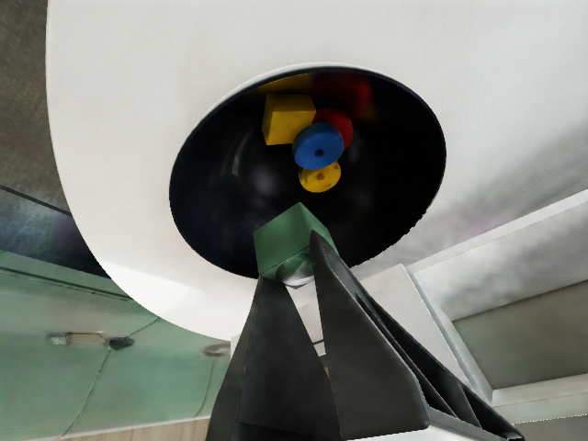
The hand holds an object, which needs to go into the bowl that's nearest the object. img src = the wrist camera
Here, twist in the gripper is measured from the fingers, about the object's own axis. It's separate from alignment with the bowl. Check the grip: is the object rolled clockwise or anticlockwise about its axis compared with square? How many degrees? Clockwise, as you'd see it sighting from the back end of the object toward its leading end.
Clockwise, 10°
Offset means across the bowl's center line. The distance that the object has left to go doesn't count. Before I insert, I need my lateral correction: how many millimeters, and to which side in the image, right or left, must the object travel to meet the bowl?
15.0 mm, right
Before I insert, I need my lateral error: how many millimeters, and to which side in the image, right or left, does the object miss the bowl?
15.0 mm, left
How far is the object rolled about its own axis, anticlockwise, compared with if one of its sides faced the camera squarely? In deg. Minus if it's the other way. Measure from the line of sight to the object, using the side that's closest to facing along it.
24
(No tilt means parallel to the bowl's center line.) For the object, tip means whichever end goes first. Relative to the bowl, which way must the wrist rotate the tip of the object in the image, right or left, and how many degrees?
Right, 5 degrees
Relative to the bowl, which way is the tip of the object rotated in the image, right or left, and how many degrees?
Left, 5 degrees
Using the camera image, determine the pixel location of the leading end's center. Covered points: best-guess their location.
(291, 230)
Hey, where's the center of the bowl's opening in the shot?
(312, 219)
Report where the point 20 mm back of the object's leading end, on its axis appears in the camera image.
(299, 255)
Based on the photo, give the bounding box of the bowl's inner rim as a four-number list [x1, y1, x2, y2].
[173, 72, 443, 280]
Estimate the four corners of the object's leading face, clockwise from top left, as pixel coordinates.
(252, 232), (299, 200), (327, 228), (286, 252)
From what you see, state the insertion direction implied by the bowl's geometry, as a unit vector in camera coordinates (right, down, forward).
[-0.14, -0.73, 0.67]
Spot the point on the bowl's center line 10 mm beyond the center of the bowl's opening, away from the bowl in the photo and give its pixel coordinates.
(315, 231)
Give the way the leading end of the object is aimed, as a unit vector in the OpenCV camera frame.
[-0.23, -0.73, 0.64]
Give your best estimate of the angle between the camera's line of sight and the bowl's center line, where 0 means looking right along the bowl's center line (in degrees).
49°
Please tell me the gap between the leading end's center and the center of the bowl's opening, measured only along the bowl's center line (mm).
3.8 mm
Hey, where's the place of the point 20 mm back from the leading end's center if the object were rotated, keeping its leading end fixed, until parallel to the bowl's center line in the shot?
(296, 255)
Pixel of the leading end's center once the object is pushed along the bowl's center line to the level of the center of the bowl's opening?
(291, 225)
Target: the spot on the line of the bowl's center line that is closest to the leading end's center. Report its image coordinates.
(313, 224)
